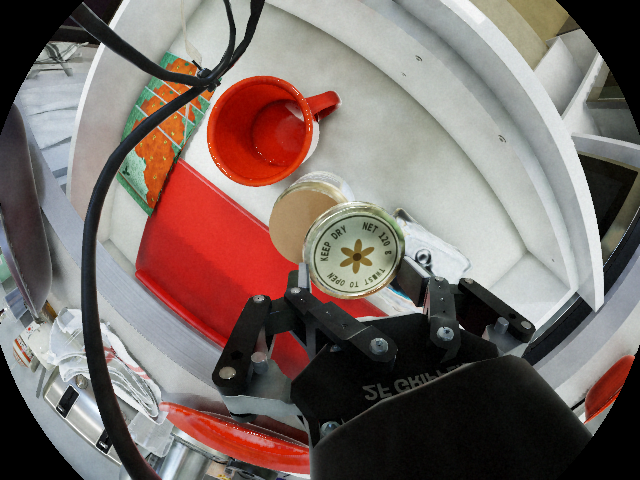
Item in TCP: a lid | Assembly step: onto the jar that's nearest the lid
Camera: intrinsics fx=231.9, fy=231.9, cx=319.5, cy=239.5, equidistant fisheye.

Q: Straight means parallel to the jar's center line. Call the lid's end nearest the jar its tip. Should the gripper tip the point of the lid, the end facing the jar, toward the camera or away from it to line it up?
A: Toward the camera
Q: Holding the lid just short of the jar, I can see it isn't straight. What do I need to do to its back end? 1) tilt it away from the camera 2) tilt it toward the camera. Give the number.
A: 1
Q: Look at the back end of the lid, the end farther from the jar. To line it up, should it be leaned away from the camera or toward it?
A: Away
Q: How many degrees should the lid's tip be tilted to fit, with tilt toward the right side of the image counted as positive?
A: 11°
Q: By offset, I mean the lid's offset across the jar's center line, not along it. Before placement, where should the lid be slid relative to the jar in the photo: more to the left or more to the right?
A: It should be slid more to the left.
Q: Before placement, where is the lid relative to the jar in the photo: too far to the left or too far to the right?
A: It's too far to the right.
